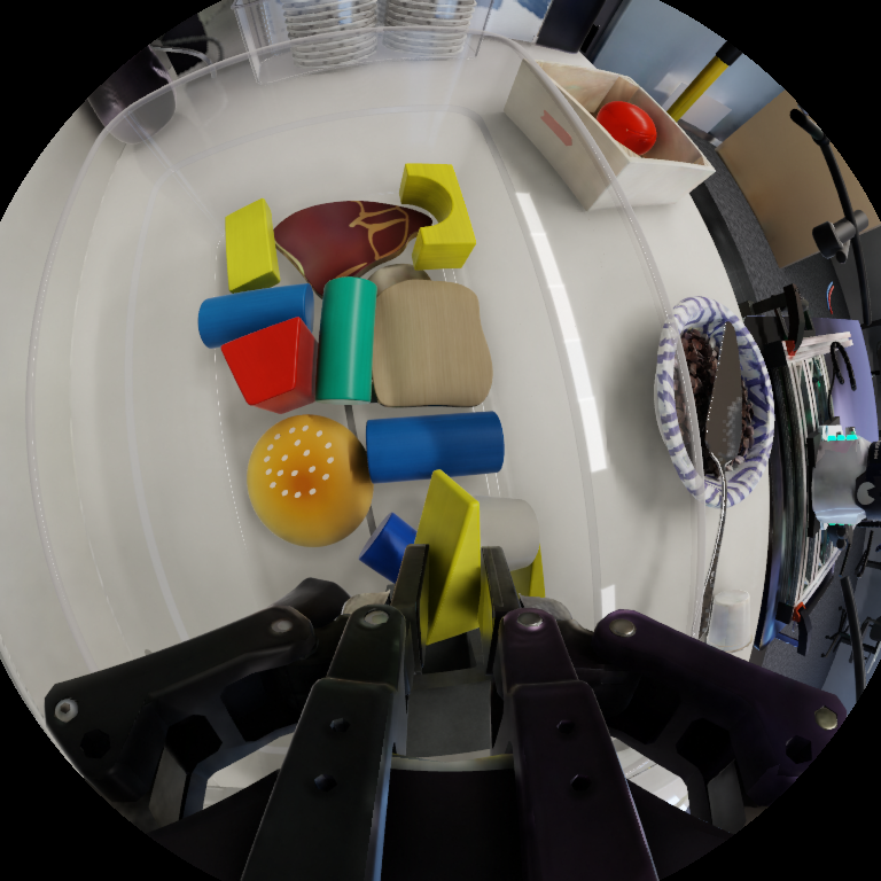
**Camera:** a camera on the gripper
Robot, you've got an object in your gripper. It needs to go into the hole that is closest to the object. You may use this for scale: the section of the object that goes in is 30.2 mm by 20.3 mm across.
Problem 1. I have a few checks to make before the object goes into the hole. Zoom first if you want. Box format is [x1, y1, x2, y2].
[290, 400, 570, 680]
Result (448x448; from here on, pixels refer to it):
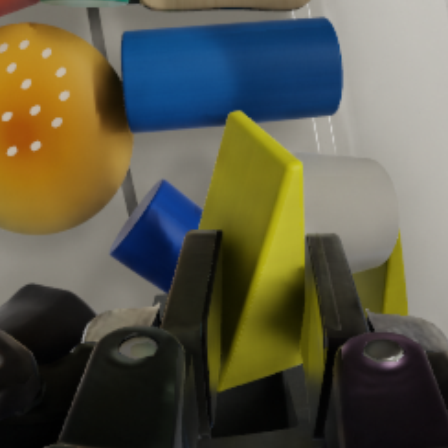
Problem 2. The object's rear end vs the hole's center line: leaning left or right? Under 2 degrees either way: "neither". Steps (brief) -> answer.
Leading end at x=236, y=335
30 mm back along its center line: x=222, y=223
If it were straight, that would be at x=219, y=208
The difference has a component of 1.3 px right
At about 5.01 px/mm, that's 1.3 / 5.01 = 0.3 mm
Its rear end leans asin(0.3 / 30) = 1° that way, so its leading end points left
Final answer: neither
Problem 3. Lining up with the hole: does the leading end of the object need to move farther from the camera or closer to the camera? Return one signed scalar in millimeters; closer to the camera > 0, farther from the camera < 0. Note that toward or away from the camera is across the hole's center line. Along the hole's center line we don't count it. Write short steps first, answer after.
Leading end at x=236, y=335, hole at x=243, y=394
Gap along the axis ≈ 16.3 mm
Pushed straight in, it lands at x=245, y=393
Its miss has a component of 0.6 px farther from the camera
Scale that way ≈ 2.31 px/mm
Offset = 0.6 / 2.31 = 0.3 mm
Final answer: 0.3
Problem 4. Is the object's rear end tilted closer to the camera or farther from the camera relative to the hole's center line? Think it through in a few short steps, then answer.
If it were straight, the object would be seen about 62° from end-on
It's seen about 46° from end-on
Its rear end leans 62 - 46 = 16° closer to the camera, so its leading end points farther from the camera
Final answer: Closer
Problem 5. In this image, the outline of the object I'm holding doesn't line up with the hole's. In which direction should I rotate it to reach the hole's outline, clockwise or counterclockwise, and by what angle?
Clockwise, 16°.
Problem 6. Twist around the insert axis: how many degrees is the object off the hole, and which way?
16°, counterclockwise
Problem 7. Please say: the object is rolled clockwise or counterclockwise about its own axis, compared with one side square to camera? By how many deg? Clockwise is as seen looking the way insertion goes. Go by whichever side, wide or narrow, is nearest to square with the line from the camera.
Counterclockwise, 15 degrees
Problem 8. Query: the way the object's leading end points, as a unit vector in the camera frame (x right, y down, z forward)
[0.09, 0.96, 0.26]
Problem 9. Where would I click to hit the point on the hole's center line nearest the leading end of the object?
x=234, y=336
